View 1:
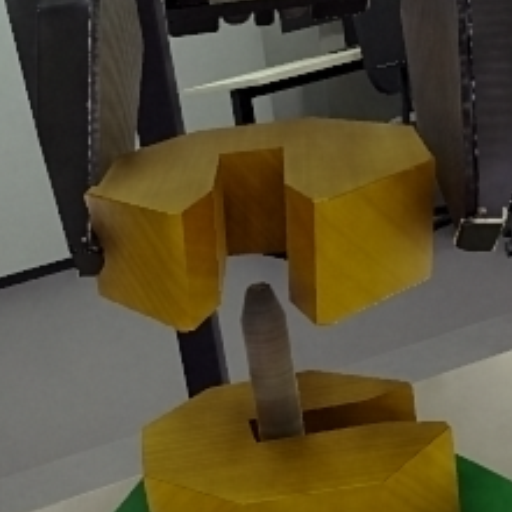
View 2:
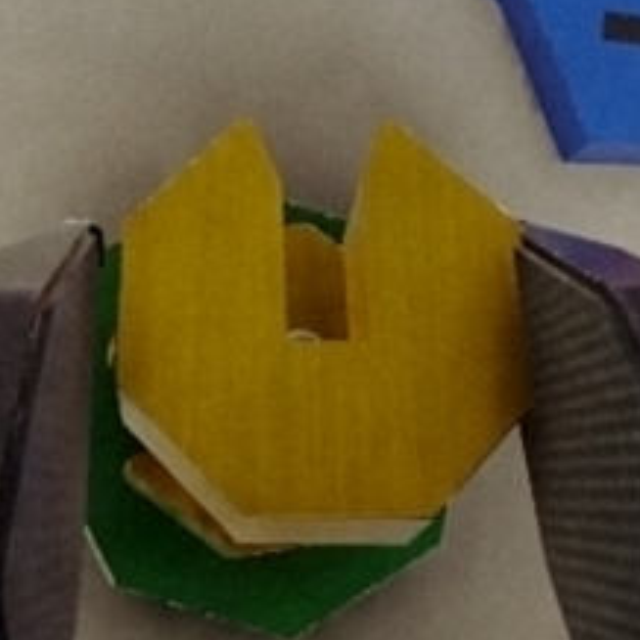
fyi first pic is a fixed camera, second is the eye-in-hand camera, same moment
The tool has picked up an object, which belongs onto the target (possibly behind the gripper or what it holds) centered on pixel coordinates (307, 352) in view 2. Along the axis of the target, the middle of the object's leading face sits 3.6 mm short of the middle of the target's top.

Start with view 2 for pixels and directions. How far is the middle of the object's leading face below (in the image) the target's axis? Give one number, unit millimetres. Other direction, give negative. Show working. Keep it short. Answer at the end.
Leading end at [312, 347], target at [307, 352]
Gap along the axis ≈ 3.6 mm
Pushed straight on, it lands at [305, 354]
Its miss has a component of 2.1 px toward the bottom of the picture
Scale that way ≈ 10.07 px/mm
Offset = 2.1 / 10.07 = 0.2 mm
Final answer: 0.2
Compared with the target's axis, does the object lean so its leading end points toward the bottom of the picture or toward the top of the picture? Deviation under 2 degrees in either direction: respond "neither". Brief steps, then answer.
Leading end at [312, 347]
10 mm back along its center line: [323, 312]
If it were straight, that would be at [335, 327]
The difference has a component of 14.4 px toward the top of the picture
At about 11.21 px/mm, that's 14.4 / 11.21 = 1.3 mm
Its tail end leans asin(1.3 / 10) = 7° that way, so its leading end points toward the bottom of the picture
Final answer: Down
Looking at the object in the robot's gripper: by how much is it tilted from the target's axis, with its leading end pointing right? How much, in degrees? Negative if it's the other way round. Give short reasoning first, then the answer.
Leading end at [312, 347]
10 mm back along its center line: [323, 312]
If it were straight, that would be at [335, 327]
The difference has a component of 11.2 px left
At about 11.08 px/mm, that's 11.2 / 11.08 = 1.0 mm
Its tail end leans asin(1.0 / 10) = 6° that way, so its leading end points right
Final answer: 6
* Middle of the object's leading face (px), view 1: [256, 264]
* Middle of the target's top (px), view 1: [259, 293]
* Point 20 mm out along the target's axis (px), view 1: [232, 128]
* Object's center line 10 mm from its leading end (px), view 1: [252, 183]
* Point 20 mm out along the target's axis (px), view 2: [355, 309]
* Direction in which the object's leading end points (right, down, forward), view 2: [0.01, 0.48, 0.87]
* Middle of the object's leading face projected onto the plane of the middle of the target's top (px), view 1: [260, 292]
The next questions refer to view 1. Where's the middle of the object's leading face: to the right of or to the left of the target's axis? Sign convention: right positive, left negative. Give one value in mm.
0.2
